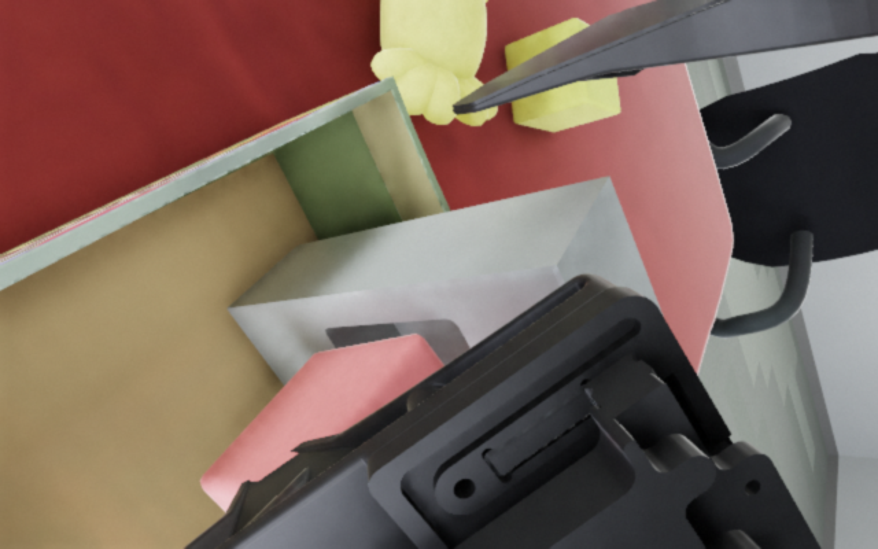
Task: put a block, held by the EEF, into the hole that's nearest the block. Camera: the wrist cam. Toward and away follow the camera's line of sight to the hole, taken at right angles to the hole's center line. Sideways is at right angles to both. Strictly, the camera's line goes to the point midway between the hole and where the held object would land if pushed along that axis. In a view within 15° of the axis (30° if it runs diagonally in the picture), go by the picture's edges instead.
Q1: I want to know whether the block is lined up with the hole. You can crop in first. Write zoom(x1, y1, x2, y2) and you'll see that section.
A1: zoom(230, 149, 630, 549)
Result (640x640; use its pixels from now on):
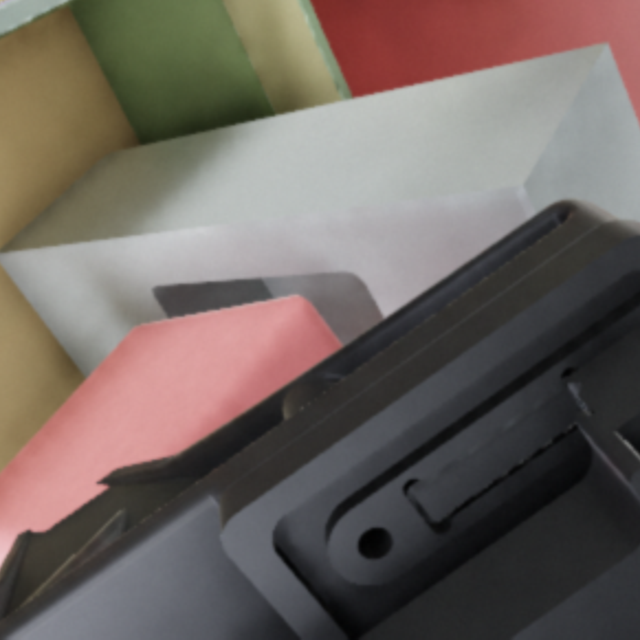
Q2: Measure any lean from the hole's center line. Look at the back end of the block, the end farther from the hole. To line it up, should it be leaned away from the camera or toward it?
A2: Toward it
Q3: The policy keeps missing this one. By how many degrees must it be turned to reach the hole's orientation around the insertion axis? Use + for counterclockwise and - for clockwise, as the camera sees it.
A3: -8°
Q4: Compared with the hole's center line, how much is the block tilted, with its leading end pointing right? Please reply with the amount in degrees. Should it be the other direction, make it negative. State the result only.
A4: +1
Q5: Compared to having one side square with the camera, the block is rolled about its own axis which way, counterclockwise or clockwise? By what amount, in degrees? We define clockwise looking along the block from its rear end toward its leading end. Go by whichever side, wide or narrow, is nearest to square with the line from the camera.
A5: clockwise, 30°
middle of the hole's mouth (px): (310, 388)
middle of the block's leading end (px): (296, 410)
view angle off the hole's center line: 58°
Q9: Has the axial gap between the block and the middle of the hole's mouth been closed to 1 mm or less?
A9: no
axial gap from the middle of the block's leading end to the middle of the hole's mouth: 0.7 cm
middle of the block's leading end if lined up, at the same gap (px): (294, 412)
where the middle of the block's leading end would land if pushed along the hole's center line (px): (312, 386)
